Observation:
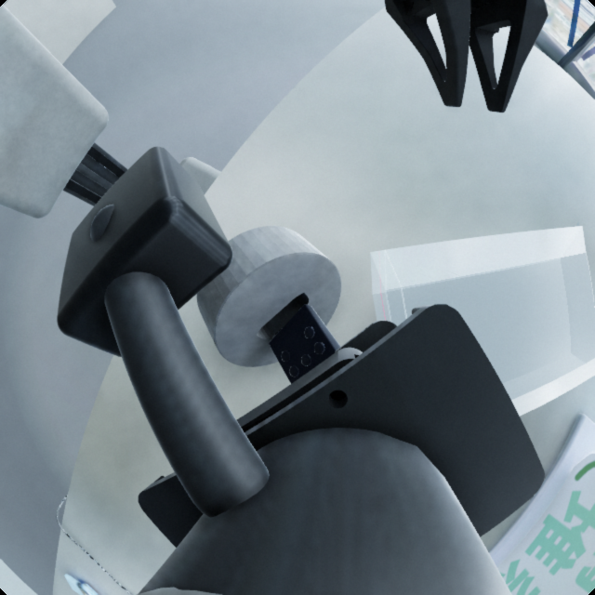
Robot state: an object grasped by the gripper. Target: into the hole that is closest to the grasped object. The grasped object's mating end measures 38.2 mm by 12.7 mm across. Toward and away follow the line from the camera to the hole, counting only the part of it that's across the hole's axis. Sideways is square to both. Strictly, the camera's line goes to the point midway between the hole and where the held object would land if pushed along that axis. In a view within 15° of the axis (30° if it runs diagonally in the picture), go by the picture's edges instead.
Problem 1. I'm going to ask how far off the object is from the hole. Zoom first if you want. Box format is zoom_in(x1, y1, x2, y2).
zoom_in(210, 270, 340, 400)
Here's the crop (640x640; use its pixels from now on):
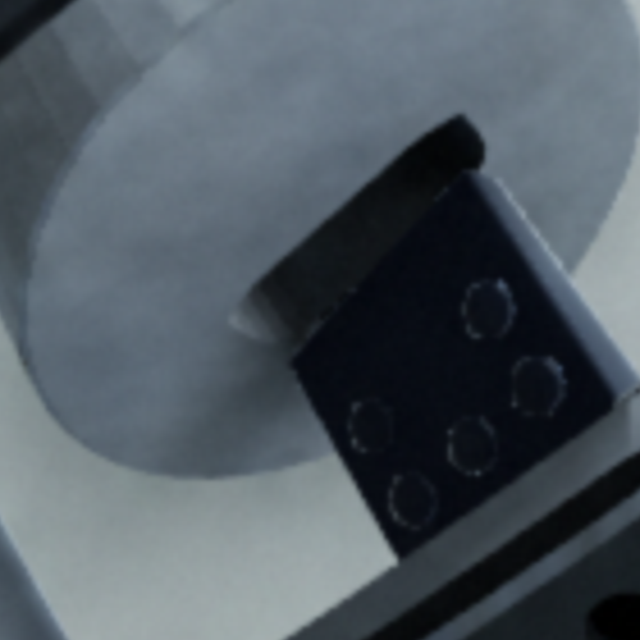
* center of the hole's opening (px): (362, 234)
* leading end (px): (392, 269)
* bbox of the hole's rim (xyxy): [229, 113, 485, 341]
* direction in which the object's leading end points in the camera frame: [-0.48, -0.73, 0.49]
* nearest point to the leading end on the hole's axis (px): (381, 259)
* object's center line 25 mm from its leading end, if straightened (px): (499, 404)
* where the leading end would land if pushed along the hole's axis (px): (373, 244)
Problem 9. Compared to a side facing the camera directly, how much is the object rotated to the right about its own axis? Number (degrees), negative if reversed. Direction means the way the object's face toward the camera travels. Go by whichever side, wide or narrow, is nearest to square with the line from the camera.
-33
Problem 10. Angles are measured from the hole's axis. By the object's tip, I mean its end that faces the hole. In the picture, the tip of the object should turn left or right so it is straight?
left
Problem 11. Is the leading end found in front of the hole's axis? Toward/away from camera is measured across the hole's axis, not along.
no
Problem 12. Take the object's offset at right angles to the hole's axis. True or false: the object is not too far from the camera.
False
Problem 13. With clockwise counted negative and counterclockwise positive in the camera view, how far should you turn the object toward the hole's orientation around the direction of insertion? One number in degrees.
-23°
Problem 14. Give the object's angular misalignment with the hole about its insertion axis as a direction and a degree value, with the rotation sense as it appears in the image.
anticlockwise 23 deg
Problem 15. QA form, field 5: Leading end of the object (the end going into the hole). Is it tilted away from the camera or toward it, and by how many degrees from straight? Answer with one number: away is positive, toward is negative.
-10°
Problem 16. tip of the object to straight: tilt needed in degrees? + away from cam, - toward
+10°
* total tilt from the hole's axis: 12°
